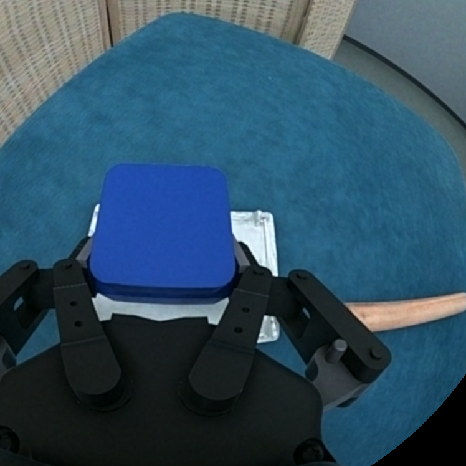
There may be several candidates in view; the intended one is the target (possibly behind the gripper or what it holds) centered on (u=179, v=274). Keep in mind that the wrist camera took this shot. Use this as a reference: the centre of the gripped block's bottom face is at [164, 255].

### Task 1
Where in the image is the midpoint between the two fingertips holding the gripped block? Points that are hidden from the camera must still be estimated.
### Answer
[164, 247]
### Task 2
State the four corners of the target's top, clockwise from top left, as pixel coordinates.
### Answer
[92, 201], [272, 212], [280, 340], [71, 330]
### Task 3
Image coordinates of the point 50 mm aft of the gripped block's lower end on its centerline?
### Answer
[163, 225]
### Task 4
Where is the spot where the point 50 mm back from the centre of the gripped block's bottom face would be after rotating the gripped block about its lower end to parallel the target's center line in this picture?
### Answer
[162, 232]
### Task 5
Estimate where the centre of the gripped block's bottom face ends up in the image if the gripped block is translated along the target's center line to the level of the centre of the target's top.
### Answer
[165, 260]
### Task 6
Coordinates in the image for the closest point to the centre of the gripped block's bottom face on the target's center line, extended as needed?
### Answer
[180, 271]
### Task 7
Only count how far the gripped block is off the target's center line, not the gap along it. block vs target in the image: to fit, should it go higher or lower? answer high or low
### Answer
low
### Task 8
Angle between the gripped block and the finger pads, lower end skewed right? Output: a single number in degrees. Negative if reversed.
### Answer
0.1
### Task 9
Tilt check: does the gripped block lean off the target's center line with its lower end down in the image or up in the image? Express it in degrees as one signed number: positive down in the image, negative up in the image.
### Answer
4.3
